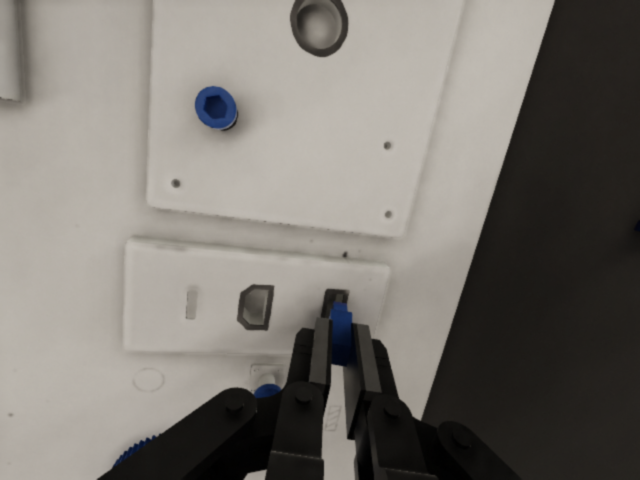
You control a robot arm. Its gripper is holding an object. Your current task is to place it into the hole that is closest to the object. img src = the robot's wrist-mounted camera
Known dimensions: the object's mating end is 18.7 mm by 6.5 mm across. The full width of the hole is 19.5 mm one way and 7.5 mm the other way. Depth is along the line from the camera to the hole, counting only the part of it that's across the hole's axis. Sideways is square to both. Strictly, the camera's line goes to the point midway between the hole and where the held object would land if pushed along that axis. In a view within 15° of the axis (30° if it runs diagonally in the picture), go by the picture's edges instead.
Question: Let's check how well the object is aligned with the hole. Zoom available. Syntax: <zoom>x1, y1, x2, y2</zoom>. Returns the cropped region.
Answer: <zoom>310, 260, 420, 370</zoom>
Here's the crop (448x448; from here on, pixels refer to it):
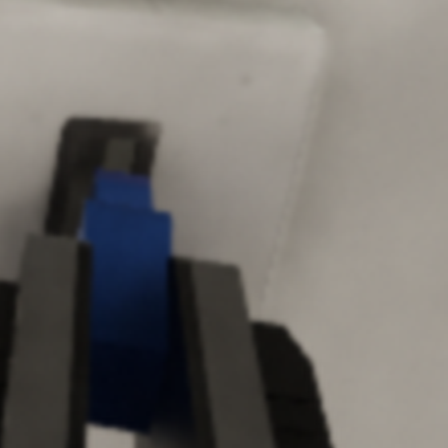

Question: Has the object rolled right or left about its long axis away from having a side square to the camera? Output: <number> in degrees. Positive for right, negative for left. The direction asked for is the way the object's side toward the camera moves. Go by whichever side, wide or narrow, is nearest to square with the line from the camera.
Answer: 13

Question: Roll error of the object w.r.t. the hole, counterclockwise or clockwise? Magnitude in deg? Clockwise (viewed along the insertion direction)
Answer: Counterclockwise, 1°

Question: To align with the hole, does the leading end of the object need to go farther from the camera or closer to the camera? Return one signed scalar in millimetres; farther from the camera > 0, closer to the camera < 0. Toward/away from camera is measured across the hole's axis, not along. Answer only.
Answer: -2.1

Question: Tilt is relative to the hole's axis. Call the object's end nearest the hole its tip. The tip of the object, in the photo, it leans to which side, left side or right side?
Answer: right
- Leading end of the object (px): (108, 242)
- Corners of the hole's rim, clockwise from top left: (80, 134), (141, 139), (109, 284), (50, 281)
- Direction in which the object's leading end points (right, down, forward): [0.02, -0.30, 0.96]
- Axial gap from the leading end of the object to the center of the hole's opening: 3.9 mm
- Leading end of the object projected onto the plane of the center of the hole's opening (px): (100, 225)
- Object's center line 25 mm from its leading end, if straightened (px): (172, 375)
